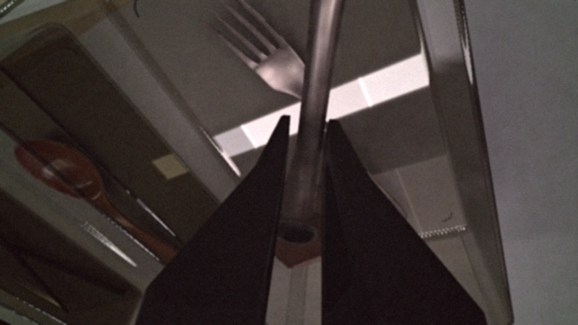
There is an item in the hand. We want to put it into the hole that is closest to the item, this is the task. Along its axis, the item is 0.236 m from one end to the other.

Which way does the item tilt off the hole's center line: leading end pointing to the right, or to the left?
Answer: left
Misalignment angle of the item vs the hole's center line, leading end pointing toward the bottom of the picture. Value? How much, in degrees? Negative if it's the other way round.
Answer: +22
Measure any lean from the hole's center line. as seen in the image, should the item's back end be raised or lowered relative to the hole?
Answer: it should be lowered.
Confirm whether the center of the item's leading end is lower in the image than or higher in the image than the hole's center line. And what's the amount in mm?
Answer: 6 mm higher
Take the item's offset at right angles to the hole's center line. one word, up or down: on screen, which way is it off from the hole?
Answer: up
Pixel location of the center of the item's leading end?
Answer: [294, 218]
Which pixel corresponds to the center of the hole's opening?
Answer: [294, 232]
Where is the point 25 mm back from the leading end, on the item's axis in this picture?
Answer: [298, 190]
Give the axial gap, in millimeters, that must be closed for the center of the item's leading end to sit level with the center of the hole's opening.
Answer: Can't tell exactly from nearly end-on: roughly 0 to 11 mm. A side view would settle it.
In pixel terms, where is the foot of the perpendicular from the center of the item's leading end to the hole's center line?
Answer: [292, 231]
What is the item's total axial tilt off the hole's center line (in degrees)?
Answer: 25
